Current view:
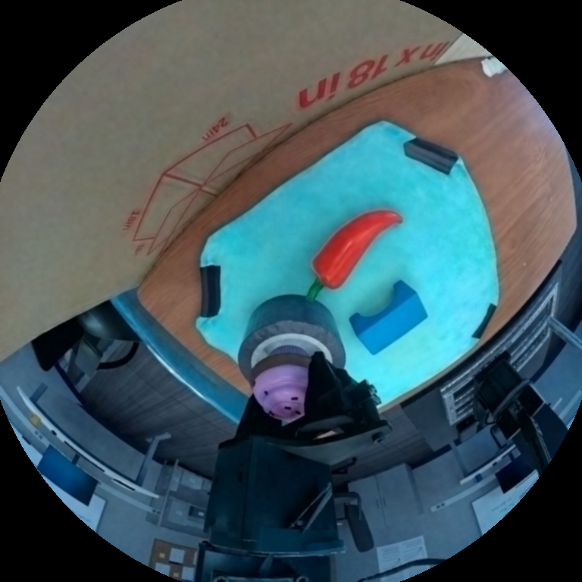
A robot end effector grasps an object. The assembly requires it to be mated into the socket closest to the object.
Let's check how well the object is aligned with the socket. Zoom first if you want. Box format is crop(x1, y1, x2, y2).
crop(200, 330, 350, 480)
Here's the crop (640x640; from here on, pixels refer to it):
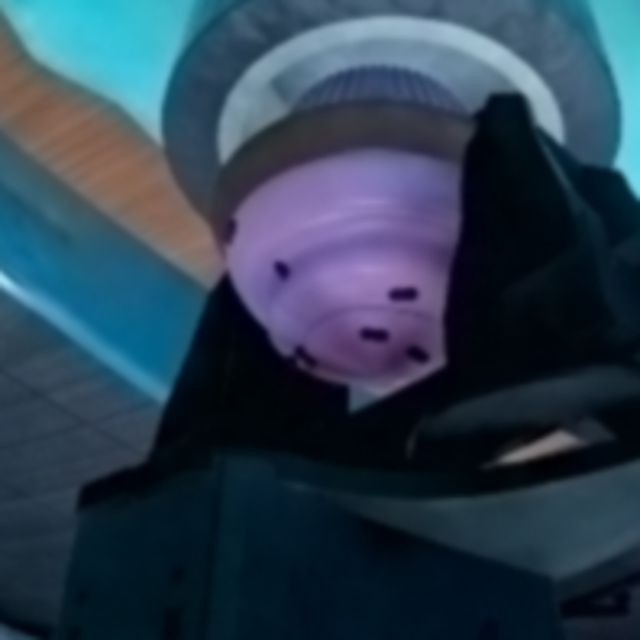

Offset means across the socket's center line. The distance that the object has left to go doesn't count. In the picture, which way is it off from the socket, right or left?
left

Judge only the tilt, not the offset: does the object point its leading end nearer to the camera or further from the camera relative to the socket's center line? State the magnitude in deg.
further, 1°

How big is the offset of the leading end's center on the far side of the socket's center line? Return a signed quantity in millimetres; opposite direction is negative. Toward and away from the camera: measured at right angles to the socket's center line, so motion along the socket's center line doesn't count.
-7.9

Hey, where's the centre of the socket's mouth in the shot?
(391, 155)

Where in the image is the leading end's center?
(378, 129)

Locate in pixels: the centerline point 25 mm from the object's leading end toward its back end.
(378, 236)

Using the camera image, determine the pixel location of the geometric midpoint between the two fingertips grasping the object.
(394, 208)

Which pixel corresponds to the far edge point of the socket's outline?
(390, 250)

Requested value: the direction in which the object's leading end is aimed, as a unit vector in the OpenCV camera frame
[-0.01, -0.40, 0.92]

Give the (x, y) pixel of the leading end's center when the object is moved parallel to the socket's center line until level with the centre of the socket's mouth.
(378, 123)

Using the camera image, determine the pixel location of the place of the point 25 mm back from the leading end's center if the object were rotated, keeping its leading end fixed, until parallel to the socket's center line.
(377, 238)
